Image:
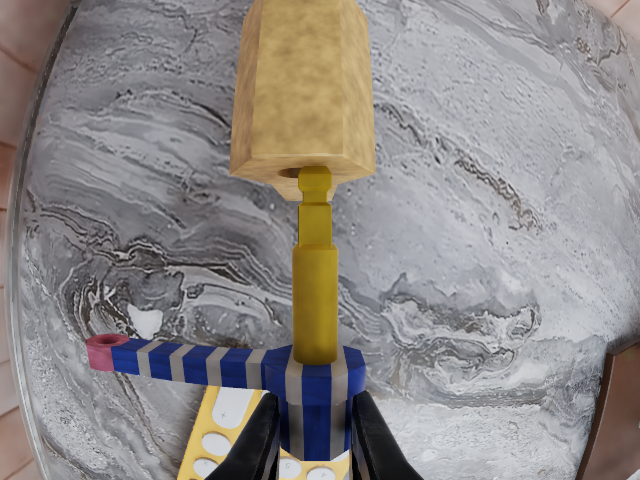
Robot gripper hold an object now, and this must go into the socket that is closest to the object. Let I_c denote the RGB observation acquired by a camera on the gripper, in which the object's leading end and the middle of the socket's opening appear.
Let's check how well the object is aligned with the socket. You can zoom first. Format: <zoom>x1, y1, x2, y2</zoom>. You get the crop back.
<zoom>210, 90, 460, 340</zoom>
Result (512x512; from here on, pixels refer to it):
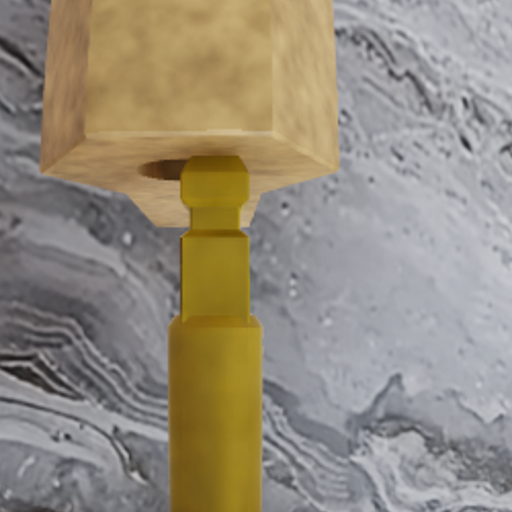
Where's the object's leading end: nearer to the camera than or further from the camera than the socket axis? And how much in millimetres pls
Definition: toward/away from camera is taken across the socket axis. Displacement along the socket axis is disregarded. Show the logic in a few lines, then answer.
Leading end at (215, 160), socket at (187, 170)
Gap along the axis ≈ 0.9 mm
Pushed straight in, it lands at (215, 153)
Its miss has a component of 17.4 px nearer to the camera
Scale that way ≈ 1.69 px/mm
Offset = 17.4 / 1.69 = 10.3 mm
Answer: nearer, 10.3 mm
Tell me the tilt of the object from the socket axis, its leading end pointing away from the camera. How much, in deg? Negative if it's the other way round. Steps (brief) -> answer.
If it were straight, the object would be seen about 76° from end-on
It's seen about 77° from end-on
Its back end leans 77 - 76 = 1° further from the camera, so its leading end points nearer to the camera
Answer: -1
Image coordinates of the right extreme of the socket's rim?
(239, 171)
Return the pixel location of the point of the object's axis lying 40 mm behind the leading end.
(215, 472)
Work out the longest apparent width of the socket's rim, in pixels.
103 px
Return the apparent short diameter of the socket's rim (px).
23 px
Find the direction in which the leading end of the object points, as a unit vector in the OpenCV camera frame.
[0.00, -1.00, 0.00]
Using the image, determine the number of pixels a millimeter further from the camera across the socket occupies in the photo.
1.5
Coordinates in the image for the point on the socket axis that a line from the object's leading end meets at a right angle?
(187, 176)
